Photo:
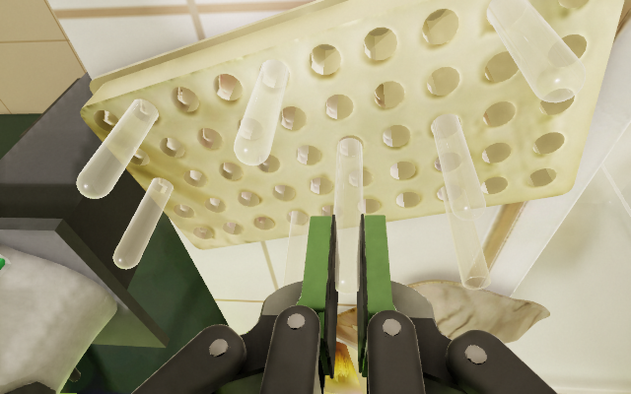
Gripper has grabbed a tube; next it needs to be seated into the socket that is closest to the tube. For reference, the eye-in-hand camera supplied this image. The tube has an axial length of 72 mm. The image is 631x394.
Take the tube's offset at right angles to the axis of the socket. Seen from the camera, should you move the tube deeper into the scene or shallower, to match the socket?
Deeper
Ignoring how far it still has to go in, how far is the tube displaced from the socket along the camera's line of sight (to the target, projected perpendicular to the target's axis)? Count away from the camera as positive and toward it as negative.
-1.9 mm
